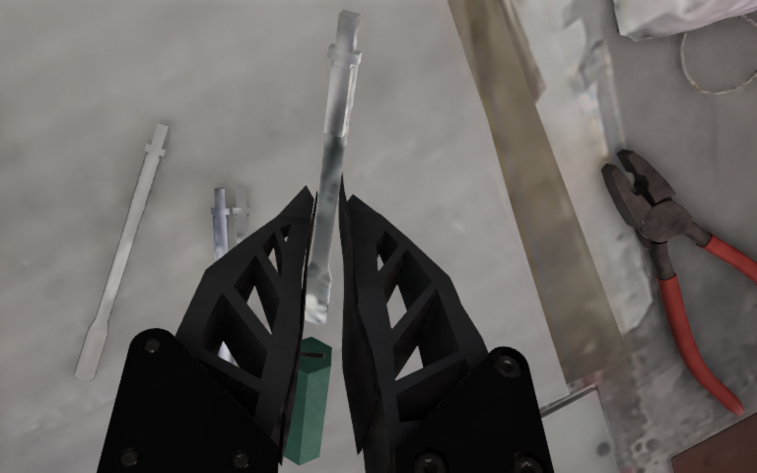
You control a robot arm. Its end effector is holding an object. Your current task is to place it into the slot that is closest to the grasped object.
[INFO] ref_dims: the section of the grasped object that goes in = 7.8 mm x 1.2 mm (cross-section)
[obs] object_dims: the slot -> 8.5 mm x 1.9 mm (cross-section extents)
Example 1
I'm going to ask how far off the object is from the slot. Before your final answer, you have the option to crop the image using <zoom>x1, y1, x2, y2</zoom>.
<zoom>240, 220, 420, 400</zoom>
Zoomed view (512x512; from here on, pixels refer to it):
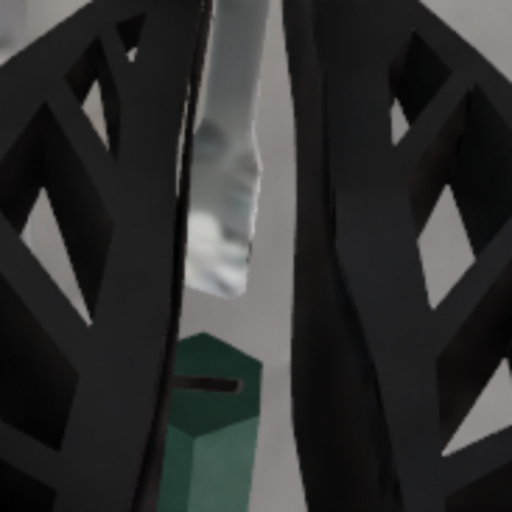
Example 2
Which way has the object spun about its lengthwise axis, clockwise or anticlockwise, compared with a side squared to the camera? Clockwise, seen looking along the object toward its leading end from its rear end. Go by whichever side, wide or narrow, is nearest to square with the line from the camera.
clockwise
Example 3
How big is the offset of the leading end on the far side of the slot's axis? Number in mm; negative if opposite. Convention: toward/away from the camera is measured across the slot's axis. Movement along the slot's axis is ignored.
-4
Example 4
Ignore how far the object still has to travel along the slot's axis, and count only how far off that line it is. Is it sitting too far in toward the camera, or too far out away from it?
Too far in toward the camera
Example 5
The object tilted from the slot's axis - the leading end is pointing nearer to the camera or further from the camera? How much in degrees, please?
2° further
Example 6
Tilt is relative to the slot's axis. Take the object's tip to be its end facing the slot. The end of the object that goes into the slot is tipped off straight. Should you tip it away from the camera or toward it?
toward
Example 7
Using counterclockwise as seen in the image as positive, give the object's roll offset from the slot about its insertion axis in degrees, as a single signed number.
-17
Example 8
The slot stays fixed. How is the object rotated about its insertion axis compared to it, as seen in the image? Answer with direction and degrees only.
clockwise 17 degrees
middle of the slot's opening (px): (199, 383)
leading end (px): (207, 290)
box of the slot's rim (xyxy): [161, 374, 237, 392]
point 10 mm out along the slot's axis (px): (205, 322)
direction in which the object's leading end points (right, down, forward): [-0.15, 0.75, 0.64]
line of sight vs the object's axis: 42°
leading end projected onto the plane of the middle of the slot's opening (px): (195, 411)
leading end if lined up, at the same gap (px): (211, 262)
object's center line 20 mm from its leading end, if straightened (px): (221, 147)
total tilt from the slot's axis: 2°
